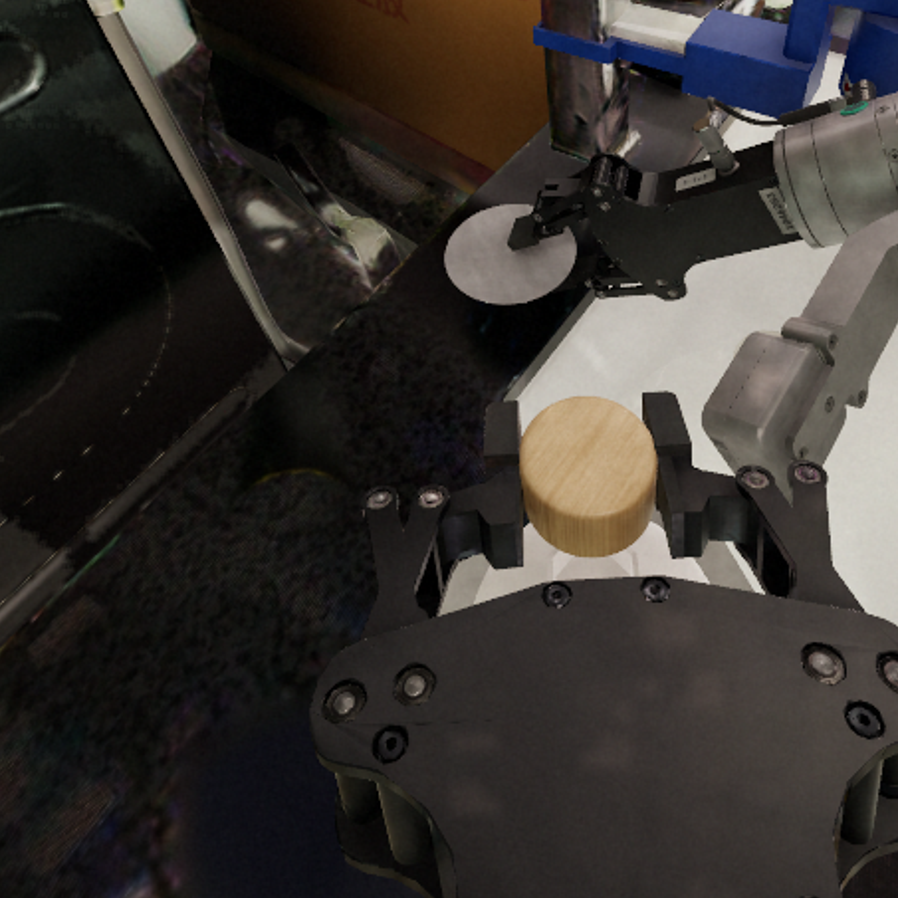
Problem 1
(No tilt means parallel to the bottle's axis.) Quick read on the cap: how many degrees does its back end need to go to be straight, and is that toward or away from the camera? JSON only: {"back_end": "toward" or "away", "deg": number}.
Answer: {"back_end": "toward", "deg": 6.1}

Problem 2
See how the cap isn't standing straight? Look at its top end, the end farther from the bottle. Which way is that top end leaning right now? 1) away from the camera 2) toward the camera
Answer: 1

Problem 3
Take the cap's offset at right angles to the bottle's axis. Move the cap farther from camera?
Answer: No

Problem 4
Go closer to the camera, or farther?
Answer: Closer.
